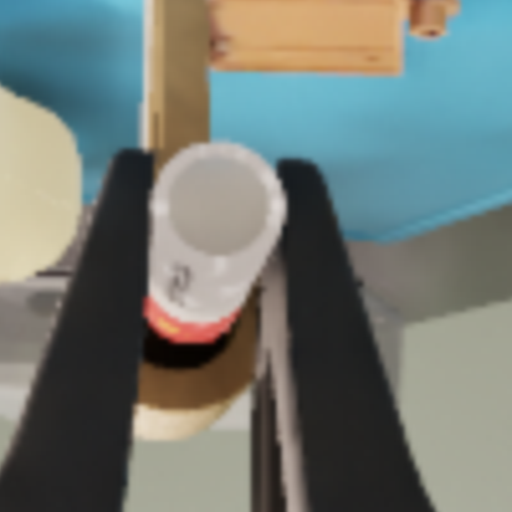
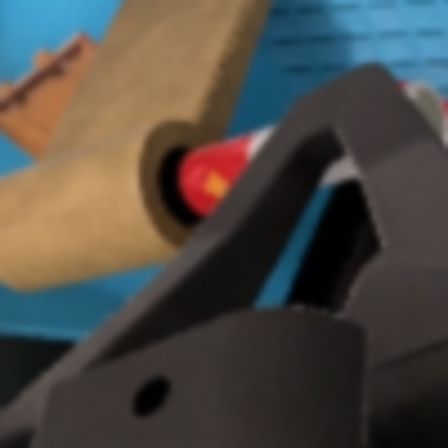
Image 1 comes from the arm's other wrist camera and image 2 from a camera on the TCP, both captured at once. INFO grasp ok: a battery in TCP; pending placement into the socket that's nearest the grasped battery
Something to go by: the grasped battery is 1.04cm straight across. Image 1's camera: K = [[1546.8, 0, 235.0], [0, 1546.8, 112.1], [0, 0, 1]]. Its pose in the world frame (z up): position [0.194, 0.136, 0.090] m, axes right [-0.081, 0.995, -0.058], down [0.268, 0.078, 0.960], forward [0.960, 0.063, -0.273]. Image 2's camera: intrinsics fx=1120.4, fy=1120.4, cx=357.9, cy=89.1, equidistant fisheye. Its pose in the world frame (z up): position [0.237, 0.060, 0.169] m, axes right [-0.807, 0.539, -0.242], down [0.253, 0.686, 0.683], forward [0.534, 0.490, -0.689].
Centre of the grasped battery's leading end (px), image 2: [196, 185]
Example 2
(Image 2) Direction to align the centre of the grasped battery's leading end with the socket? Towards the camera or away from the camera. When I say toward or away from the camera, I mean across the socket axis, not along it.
Towards
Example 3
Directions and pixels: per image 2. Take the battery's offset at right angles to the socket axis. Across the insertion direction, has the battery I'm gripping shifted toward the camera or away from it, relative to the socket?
It has shifted away from the camera.
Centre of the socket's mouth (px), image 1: [178, 306]
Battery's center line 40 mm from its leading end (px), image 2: [406, 123]
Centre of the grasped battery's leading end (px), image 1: [190, 295]
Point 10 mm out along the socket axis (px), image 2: [235, 173]
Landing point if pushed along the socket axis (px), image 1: [190, 296]
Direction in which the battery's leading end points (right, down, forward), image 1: [-0.08, 0.27, 0.96]
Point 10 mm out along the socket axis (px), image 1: [183, 291]
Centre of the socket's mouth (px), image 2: [188, 186]
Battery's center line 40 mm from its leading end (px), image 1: [215, 215]
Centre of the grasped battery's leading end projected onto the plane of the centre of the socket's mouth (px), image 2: [195, 185]
